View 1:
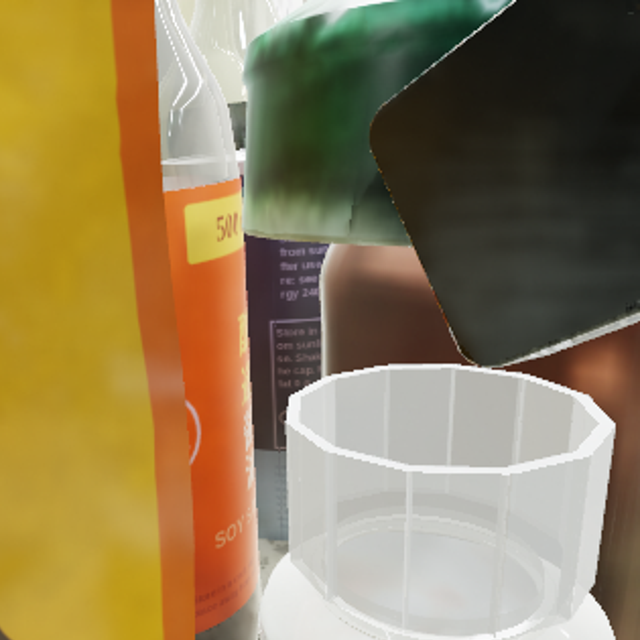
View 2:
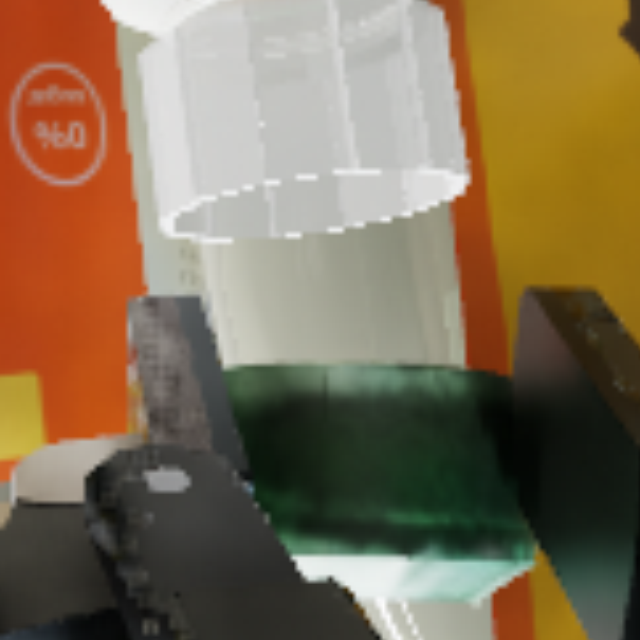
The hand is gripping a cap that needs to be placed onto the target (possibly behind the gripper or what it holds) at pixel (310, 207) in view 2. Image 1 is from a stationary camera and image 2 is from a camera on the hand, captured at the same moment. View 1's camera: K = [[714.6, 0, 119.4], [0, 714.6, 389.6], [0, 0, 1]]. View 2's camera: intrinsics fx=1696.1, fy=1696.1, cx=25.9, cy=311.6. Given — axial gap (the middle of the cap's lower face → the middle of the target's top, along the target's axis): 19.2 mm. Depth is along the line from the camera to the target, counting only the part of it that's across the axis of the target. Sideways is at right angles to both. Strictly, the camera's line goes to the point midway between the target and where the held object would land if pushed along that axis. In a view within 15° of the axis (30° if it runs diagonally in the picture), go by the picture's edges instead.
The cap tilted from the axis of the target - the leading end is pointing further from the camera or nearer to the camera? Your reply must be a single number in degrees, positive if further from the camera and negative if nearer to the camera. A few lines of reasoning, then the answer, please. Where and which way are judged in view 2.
If it were straight, the cap would be seen about 85° from end-on
It's seen about 83° from end-on
Its rear end leans 85 - 83 = 2° nearer to the camera, so its leading end points further from the camera
So: 2

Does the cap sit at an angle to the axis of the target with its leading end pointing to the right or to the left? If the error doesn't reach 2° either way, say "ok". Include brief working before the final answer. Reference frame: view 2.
Leading end at (336, 382)
20 mm back along its center line: (339, 570)
If it were straight, that would be at (361, 569)
The difference has a component of 22.4 px to the left
At about 9.56 px/mm, that's 22.4 / 9.56 = 2.3 mm
Its rear end leans asin(2.3 / 20) = 7° that way, so its leading end points to the right
So: Right

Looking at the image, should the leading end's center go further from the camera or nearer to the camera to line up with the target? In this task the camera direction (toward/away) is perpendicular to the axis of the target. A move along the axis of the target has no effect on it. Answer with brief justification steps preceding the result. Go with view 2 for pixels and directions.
View 2: leading end at (336, 382), target at (310, 207)
View 1: leading end at (427, 239), target at (436, 409)
Let g be the gap along the axis, d the offset away from view 2's camera, and s the offset to the right in view 2
s ≈ 0.2 mm
In view 2 it looks 19.2 mm out along the axis: 0.98 g + 0.19 d = 19.2
In view 1 it looks -1.6 mm across the axis (right is positive): -0.94 d - 0.35 s = -1.6
Solving: g = 19.3 mm, d = 1.6 mm
So: Nearer

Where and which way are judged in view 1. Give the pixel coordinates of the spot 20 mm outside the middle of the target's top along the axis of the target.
(444, 231)

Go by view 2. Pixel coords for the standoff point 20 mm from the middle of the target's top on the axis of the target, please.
(335, 389)

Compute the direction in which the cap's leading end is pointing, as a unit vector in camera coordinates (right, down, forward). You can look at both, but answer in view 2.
[0.01, -0.99, 0.15]

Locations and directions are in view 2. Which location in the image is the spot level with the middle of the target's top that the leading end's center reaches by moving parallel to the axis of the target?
(313, 209)

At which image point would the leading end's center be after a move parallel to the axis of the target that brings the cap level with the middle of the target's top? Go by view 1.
(421, 407)
